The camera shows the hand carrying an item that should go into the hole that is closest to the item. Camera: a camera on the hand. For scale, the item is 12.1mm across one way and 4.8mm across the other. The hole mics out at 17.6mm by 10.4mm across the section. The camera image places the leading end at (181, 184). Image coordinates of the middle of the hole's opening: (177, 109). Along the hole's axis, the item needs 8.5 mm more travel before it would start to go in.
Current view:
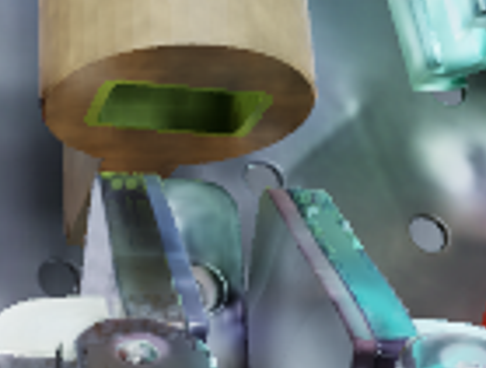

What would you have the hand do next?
Swing the item's rear end 6° to the near side, pivoting on its leading end. Roll it 2° counterclockwise, as seen from its rear end. Shift the item 2 mm to the near side. Then push it straight in.
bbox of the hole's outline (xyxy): [93, 82, 264, 135]
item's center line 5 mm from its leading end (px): (184, 225)
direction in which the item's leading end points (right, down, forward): [0.00, -0.93, 0.37]
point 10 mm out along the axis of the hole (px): (182, 188)
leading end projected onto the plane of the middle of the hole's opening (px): (177, 118)
